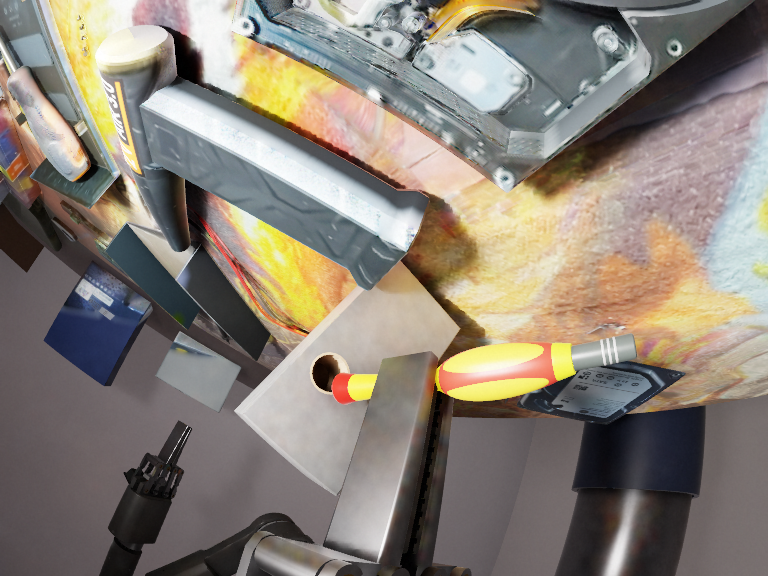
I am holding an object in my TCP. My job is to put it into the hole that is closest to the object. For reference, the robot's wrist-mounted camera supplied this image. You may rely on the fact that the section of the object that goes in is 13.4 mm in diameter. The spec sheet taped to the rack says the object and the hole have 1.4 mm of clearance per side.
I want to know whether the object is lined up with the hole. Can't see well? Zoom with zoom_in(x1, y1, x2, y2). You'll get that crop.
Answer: zoom_in(270, 330, 390, 450)
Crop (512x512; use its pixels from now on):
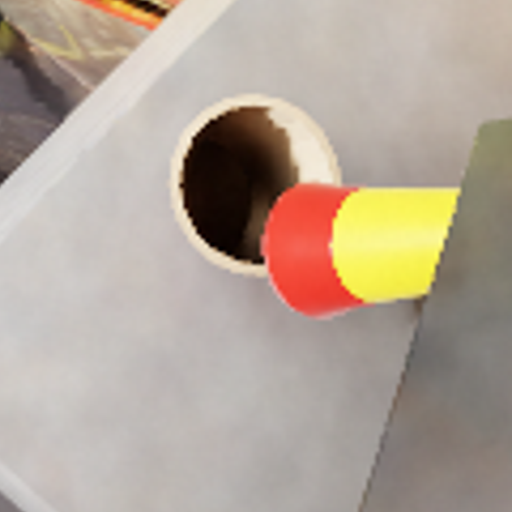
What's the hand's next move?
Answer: Swing the object's rear end 3° up in the image and 23° closer to the camera, pivoting on its leading end. Shift the object 7 mm up in the image and 1 mm closer to the camera. Then push it straight in.
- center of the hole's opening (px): (257, 184)
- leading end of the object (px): (304, 250)
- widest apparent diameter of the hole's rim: 160 px
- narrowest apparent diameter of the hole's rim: 149 px
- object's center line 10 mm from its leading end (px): (380, 245)
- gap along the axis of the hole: 6 mm
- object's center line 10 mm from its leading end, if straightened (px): (344, 245)
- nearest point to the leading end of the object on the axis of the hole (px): (279, 179)
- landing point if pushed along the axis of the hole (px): (281, 252)
